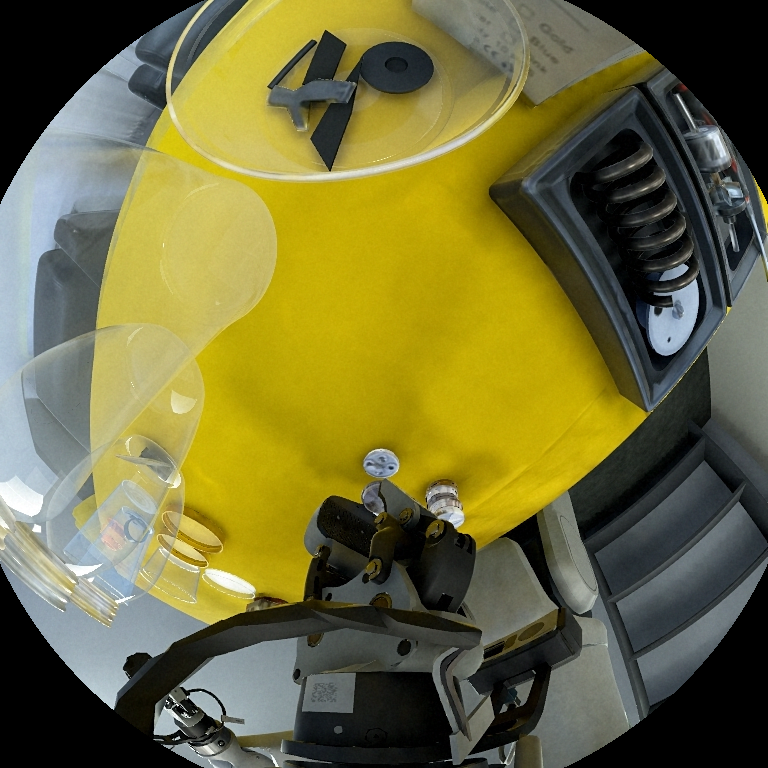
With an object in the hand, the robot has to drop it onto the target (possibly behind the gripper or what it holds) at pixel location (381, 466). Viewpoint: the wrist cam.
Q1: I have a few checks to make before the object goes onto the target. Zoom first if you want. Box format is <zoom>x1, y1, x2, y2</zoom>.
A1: <zoom>330, 420, 430, 520</zoom>
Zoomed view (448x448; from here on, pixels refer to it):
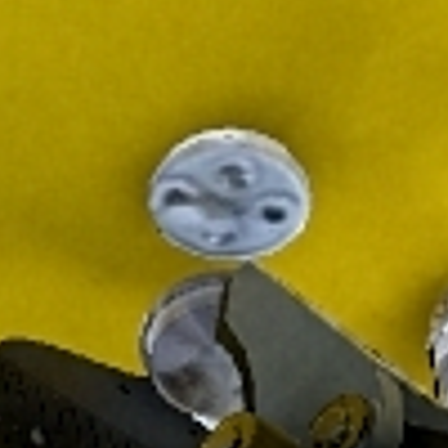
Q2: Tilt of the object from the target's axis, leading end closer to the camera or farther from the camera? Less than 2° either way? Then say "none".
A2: Farther
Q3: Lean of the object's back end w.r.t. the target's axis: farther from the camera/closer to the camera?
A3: Closer
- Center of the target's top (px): (230, 208)
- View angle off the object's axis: 40°
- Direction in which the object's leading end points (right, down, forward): [-0.02, -0.31, 0.95]
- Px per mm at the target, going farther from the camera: 4.4
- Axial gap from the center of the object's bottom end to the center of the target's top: 25.8 mm
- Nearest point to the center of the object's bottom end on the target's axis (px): (228, 329)
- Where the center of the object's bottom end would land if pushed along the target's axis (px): (230, 214)
